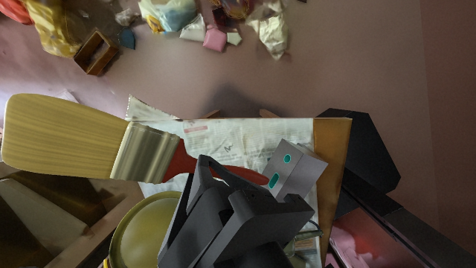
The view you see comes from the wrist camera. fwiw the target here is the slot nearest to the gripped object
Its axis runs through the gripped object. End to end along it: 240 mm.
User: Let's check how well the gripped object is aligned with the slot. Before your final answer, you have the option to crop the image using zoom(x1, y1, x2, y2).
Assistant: zoom(210, 130, 310, 230)
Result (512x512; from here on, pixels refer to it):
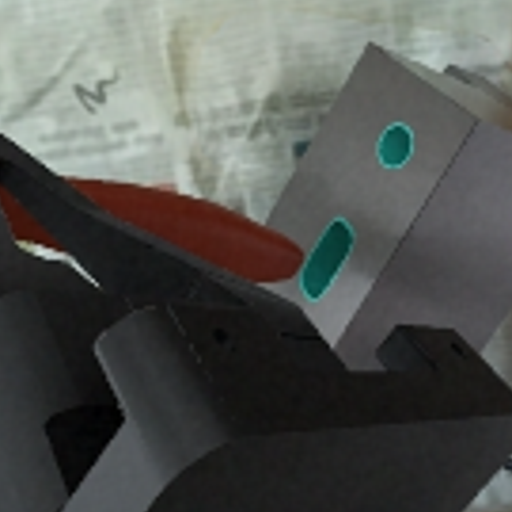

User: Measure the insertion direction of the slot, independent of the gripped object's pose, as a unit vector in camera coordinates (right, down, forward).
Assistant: [0.86, 0.33, 0.38]

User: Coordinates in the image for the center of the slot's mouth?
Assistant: (326, 259)

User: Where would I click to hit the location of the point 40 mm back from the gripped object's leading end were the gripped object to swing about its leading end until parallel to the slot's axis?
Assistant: (184, 234)

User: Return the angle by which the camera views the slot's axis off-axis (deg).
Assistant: 48.7°

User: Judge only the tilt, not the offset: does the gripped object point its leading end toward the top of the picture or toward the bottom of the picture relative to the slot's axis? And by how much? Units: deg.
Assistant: Up, 1.6°

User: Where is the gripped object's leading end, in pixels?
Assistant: (299, 263)

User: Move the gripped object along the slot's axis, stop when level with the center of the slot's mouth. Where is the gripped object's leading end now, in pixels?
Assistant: (320, 269)

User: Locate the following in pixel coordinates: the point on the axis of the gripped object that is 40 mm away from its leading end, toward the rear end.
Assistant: (194, 241)

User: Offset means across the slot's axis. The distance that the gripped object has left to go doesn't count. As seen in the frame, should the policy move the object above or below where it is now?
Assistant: Above

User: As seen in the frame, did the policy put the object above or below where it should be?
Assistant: Below

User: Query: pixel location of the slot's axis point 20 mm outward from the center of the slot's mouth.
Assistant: (272, 245)

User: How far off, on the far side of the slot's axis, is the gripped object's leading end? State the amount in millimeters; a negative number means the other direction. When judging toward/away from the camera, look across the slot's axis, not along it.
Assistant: 1.8
